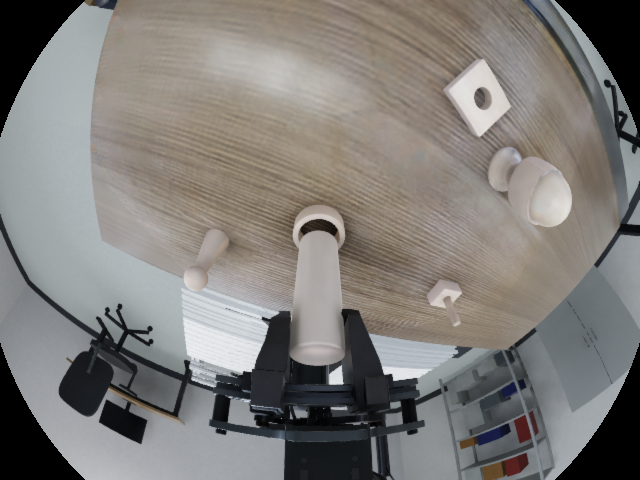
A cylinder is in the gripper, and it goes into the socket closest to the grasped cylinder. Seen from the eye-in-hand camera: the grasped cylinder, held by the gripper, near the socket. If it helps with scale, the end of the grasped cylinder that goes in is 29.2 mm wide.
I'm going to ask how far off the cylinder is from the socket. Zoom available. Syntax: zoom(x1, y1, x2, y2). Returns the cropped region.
zoom(210, 140, 440, 370)
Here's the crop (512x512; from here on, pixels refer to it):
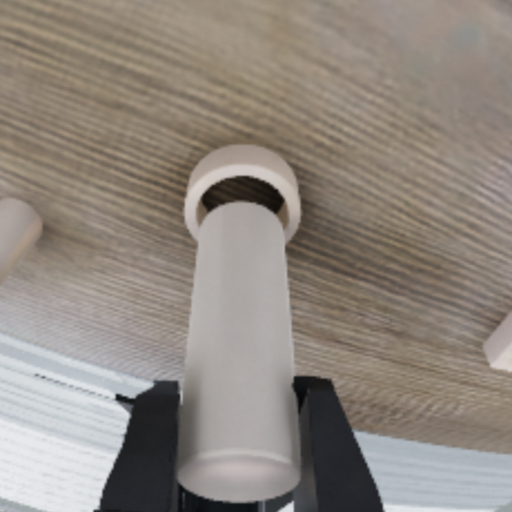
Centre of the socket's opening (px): (242,215)
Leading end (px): (241,235)
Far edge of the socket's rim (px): (241,251)
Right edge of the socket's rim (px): (288,216)
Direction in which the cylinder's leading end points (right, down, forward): [0.00, -0.62, 0.79]
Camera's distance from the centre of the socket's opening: 17.9 cm
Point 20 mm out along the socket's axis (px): (241,252)
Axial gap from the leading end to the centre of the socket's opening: 4 mm
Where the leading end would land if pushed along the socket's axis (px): (241,228)
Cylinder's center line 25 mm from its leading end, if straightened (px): (240,284)

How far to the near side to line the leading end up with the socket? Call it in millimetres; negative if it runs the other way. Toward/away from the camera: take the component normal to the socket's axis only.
6

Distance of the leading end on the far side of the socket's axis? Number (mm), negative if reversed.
6

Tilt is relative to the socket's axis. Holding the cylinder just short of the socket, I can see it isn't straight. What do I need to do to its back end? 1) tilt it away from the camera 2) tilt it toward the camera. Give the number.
2

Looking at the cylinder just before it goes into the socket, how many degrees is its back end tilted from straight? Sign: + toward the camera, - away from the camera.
-2°
